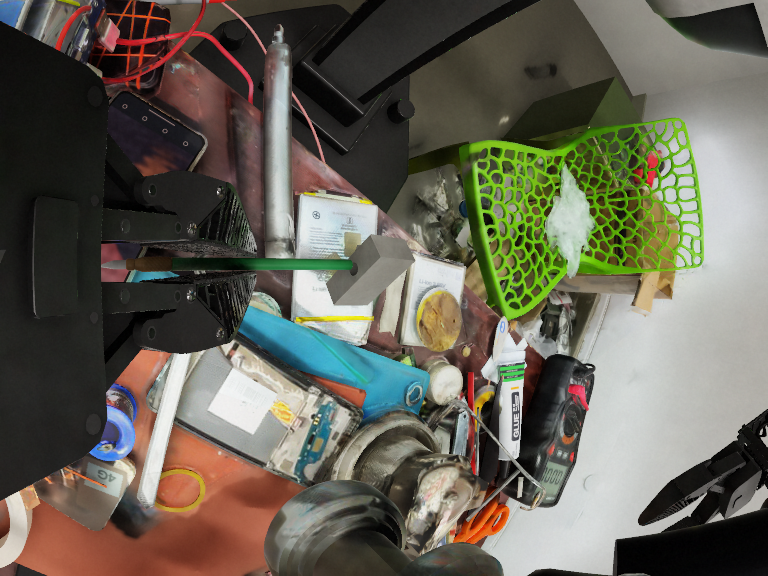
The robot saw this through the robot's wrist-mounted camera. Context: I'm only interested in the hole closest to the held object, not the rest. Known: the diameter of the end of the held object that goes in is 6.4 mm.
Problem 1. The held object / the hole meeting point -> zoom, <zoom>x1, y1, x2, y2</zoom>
<zoom>290, 190, 390, 290</zoom>
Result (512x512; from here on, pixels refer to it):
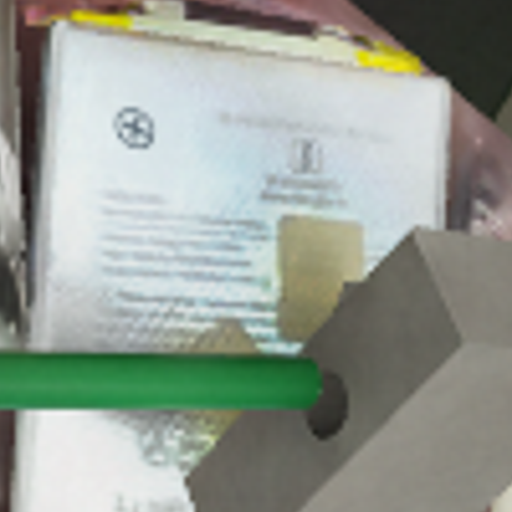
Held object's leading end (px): (307, 382)
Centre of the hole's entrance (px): (325, 404)
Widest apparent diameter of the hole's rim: 68 px
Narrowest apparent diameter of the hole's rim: 43 px
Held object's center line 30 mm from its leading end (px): (97, 381)
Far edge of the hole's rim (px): (303, 402)
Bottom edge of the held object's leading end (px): (306, 409)
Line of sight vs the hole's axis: 50°
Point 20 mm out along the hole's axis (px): (190, 394)
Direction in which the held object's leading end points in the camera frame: [0.71, -0.03, 0.70]
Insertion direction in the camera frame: [0.71, 0.03, 0.70]
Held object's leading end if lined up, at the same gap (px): (314, 403)
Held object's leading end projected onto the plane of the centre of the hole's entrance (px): (318, 383)

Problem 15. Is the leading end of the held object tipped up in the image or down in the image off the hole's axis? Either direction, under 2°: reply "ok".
Up

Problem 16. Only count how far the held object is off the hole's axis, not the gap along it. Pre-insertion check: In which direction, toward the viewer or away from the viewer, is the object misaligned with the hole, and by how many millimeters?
Away from the viewer, 2 mm

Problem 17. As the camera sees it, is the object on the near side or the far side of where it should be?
the far side
